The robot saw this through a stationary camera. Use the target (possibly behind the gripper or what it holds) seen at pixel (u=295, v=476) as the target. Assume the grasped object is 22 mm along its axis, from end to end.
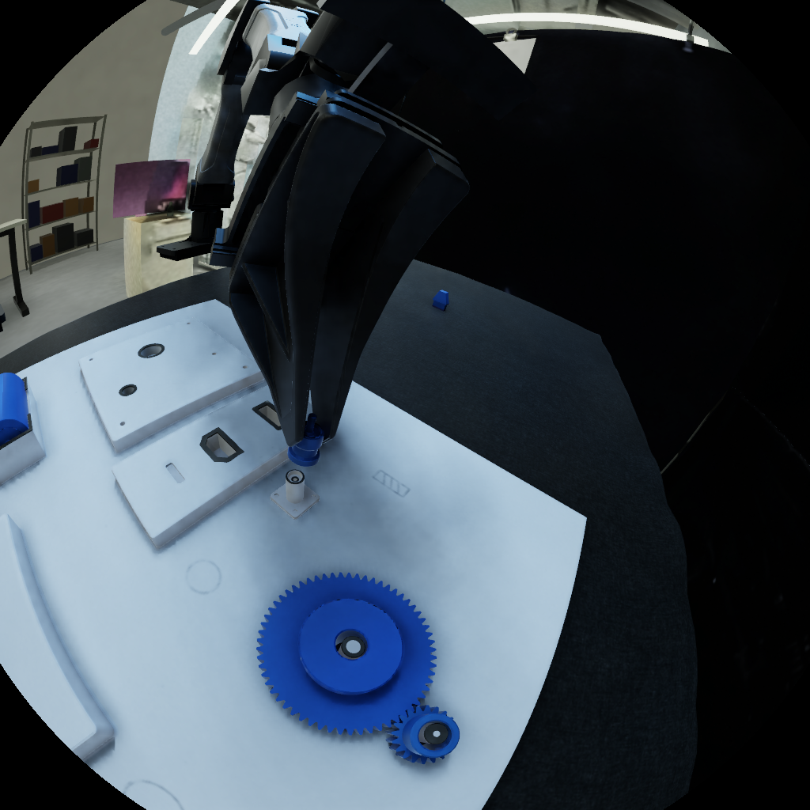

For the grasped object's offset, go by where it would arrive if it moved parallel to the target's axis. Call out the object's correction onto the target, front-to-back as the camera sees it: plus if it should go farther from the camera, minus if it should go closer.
-8.6 mm
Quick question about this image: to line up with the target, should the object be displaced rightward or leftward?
It should be displaced leftward.
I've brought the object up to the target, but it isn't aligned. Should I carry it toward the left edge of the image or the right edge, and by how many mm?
The left edge, 3.3 mm
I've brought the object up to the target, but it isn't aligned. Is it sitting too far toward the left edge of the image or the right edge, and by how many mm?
The right edge, 3.3 mm
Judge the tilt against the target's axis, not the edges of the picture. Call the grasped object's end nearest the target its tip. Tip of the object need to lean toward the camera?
No
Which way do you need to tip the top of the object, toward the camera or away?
toward
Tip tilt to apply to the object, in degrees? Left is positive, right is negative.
-7.4°
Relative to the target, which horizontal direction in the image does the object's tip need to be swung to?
Right
